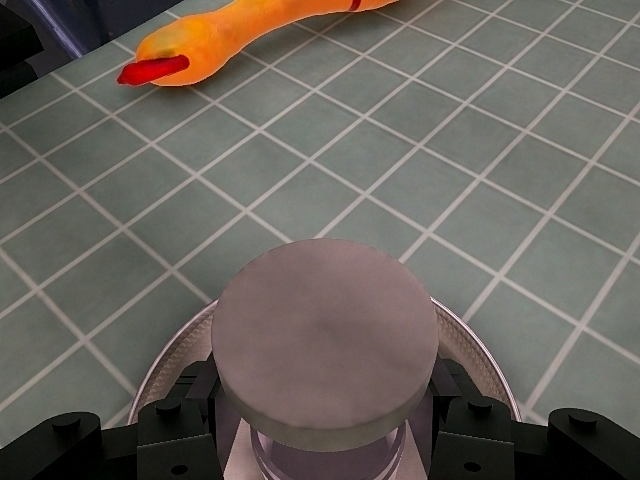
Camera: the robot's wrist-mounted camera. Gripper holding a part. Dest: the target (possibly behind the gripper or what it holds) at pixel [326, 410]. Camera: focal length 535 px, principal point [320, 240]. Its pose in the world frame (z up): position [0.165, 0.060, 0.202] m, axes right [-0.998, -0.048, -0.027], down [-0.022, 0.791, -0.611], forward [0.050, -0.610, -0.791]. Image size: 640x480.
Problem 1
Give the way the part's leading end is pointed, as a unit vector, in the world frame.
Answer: [0.01, 0.10, -1.00]
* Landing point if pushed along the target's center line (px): [326, 396]

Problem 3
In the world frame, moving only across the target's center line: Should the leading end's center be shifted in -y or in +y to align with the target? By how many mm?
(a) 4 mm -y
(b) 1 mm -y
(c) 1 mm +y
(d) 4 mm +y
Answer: d

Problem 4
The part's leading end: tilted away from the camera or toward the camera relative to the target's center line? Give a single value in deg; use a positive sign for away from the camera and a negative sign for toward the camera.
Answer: -6

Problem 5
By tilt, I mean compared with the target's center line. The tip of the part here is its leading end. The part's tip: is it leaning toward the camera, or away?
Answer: toward
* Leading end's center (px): [324, 345]
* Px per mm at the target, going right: 3.4

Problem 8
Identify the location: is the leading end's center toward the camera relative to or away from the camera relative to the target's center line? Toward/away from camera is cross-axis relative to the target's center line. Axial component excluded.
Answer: Away

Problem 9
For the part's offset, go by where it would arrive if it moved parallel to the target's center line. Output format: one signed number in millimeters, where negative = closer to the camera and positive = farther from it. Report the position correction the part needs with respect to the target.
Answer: -4
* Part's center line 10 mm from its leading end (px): [324, 322]

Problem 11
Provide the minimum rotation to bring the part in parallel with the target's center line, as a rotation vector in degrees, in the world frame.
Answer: [-6, 1, 0]

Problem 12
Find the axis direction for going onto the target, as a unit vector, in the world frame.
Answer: [0.00, 0.00, -1.00]
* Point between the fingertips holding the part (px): [323, 381]
